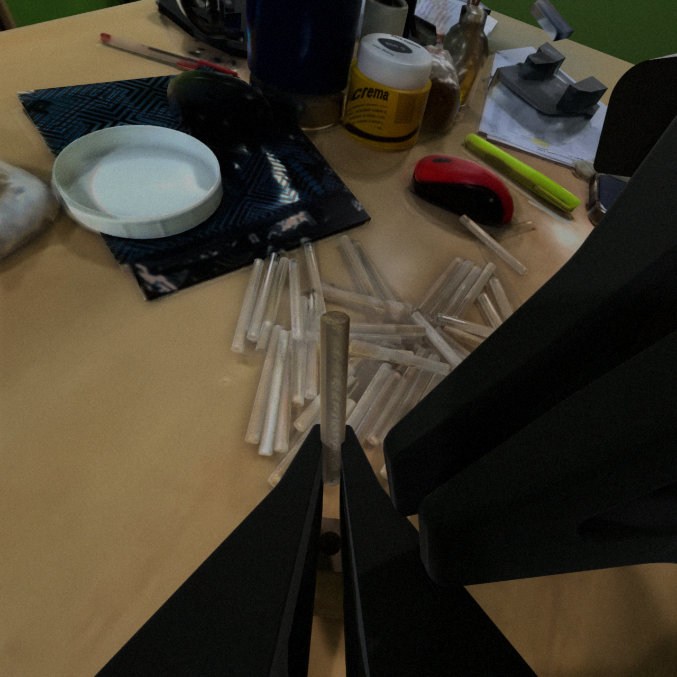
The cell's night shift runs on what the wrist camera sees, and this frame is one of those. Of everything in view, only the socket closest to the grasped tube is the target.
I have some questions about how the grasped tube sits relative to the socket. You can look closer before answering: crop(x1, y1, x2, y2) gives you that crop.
crop(230, 380, 450, 600)
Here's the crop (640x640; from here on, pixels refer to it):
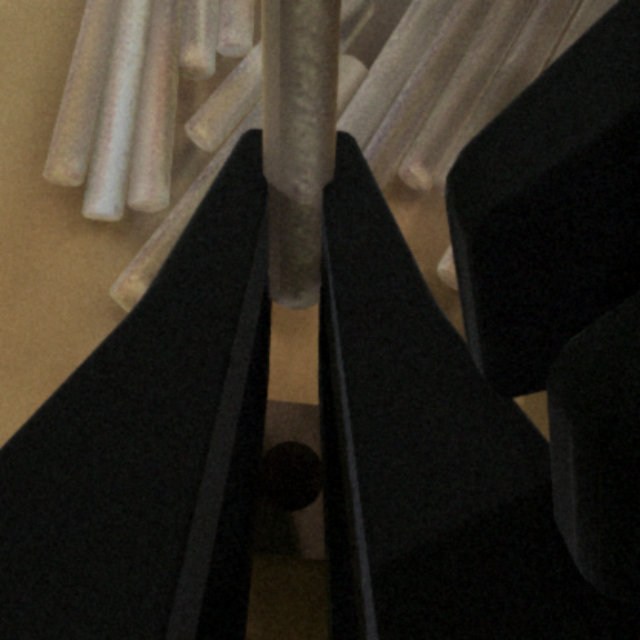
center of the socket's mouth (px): [290, 475]
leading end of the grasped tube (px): [297, 283]
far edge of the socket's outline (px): [292, 440]
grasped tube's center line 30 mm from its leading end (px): [300, 55]
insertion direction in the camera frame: [-0.03, 0.84, 0.54]
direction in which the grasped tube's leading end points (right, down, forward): [-0.02, 0.87, 0.49]
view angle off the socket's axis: 26°
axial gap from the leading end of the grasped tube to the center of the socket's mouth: 2.64 cm
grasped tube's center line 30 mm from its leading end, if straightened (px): [304, 70]
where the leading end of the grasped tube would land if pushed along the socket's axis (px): [292, 422]

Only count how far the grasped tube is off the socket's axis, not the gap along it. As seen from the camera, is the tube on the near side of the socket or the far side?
far

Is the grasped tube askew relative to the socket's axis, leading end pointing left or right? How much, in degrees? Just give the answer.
right, 1°

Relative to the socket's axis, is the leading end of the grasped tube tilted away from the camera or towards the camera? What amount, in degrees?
towards, 4°

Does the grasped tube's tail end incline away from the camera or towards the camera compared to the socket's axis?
away
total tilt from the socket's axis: 4°
